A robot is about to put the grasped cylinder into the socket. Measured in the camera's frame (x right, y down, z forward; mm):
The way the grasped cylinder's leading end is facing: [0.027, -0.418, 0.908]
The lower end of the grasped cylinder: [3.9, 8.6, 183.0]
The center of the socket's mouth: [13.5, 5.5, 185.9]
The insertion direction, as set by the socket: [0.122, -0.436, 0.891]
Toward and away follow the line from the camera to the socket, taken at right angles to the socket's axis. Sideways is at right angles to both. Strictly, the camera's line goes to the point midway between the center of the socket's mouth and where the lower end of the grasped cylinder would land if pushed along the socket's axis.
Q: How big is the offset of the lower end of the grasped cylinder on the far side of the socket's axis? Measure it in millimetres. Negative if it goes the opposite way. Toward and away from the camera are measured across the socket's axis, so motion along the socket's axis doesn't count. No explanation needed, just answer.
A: 2.6

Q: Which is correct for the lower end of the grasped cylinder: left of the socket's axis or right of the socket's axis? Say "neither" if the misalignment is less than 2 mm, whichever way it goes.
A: left

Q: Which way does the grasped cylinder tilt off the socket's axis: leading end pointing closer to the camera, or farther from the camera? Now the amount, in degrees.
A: farther, 2.1°

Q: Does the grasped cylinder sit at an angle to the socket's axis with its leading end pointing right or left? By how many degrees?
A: left, 5.3°
